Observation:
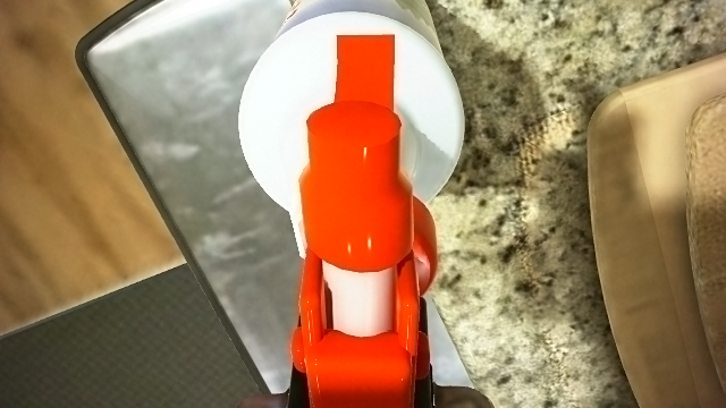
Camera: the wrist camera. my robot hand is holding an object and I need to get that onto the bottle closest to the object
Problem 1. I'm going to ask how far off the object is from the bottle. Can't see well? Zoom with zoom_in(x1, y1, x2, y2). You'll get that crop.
zoom_in(190, 28, 570, 408)
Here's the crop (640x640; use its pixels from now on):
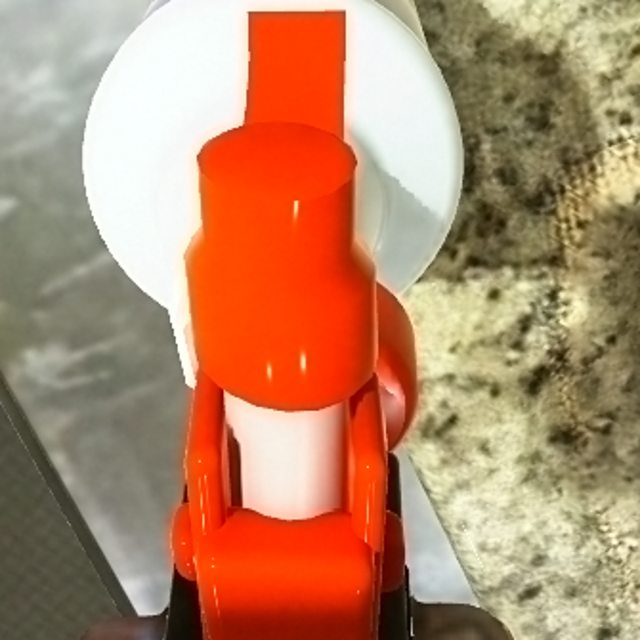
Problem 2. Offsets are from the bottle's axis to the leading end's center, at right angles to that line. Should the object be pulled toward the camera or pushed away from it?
pushed
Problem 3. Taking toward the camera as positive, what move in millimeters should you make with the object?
-3.4 mm
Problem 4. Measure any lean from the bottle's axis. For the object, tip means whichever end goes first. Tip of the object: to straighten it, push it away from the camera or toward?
Away
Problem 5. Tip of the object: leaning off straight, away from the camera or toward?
Toward
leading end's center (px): (310, 347)
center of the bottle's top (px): (256, 344)
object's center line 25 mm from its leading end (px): (306, 455)
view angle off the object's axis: 39 degrees
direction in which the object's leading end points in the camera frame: [0.04, -0.59, 0.80]
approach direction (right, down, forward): [0.02, -0.42, 0.91]
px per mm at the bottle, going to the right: 6.1
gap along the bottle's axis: 6.7 mm
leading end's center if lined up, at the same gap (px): (254, 363)
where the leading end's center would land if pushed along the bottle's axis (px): (311, 328)
